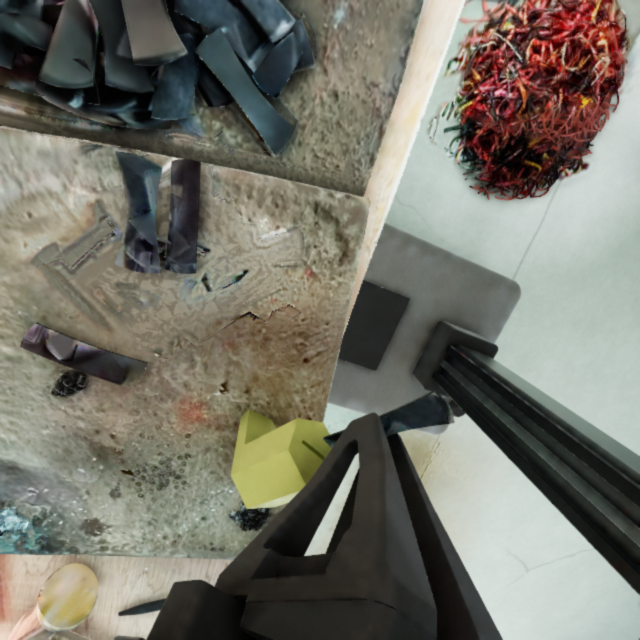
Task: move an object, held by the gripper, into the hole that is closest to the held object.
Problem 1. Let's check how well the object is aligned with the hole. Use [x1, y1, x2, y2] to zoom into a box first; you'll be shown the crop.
[290, 320, 480, 510]
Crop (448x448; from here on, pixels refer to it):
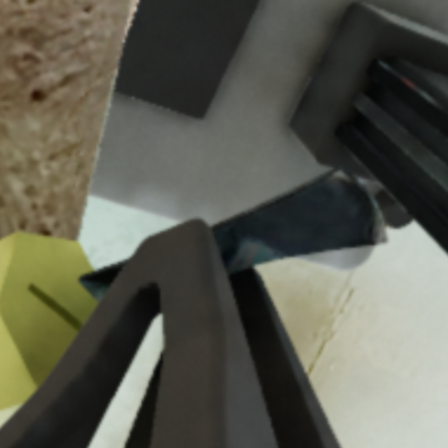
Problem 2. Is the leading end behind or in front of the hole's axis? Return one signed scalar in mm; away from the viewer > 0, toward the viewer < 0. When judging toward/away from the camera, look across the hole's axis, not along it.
7
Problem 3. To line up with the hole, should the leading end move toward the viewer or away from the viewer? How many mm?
toward, 7 mm
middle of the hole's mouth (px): [61, 311]
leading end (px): [104, 304]
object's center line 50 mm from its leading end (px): [313, 223]
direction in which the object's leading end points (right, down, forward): [-0.70, 0.48, 0.52]
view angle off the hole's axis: 48°
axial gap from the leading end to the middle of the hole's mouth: 5 mm
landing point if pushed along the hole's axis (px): [86, 312]
